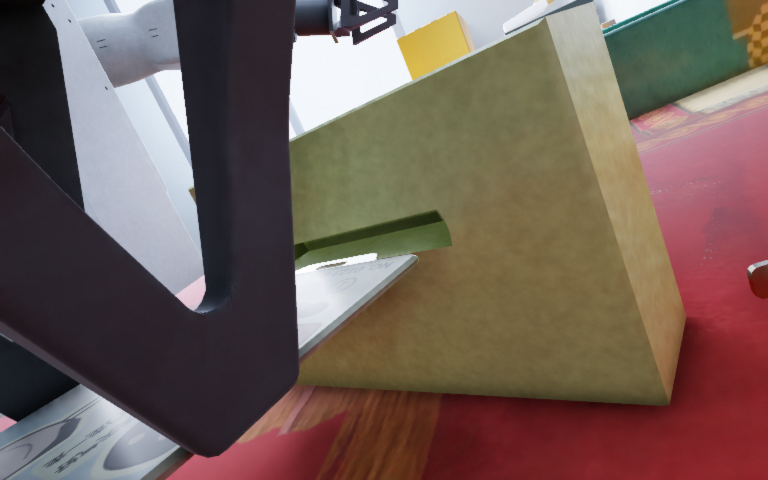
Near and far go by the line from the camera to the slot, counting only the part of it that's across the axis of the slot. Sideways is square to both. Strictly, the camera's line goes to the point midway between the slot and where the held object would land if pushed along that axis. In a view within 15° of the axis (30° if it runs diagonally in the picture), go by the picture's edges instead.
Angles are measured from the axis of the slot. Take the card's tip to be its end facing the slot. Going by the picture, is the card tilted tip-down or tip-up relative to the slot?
tip-down
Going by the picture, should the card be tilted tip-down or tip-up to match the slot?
tip-up
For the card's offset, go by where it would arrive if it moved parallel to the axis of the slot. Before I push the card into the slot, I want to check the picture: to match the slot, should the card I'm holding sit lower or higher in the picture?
higher
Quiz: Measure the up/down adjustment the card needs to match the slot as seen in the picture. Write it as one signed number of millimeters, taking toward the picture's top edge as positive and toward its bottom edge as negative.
+2.4 mm
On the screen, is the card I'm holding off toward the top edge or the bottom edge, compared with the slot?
bottom
